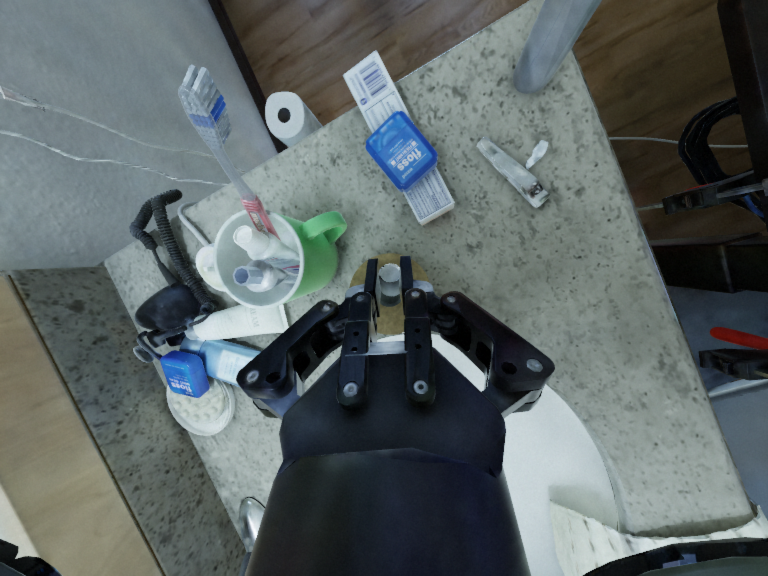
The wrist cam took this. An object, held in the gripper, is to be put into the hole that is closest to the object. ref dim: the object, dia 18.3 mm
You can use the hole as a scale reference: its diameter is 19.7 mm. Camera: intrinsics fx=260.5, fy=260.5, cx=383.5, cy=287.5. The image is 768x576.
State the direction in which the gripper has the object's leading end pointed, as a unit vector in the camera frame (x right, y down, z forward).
[0.10, 0.42, 0.90]
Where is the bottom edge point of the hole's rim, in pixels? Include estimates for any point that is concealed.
(389, 304)
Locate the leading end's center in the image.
(391, 285)
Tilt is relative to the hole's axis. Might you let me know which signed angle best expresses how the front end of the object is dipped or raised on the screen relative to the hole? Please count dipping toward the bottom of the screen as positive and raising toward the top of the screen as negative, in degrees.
+14°
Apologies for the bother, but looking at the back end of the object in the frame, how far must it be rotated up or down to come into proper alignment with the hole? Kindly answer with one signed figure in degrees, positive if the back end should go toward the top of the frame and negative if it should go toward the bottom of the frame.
-14°
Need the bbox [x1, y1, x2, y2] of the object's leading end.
[379, 274, 404, 296]
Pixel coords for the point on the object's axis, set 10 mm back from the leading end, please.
(390, 279)
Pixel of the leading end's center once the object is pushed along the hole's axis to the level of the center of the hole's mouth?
(393, 292)
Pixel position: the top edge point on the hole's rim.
(389, 281)
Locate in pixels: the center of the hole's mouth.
(389, 292)
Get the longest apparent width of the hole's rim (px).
24
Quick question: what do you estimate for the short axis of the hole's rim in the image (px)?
23
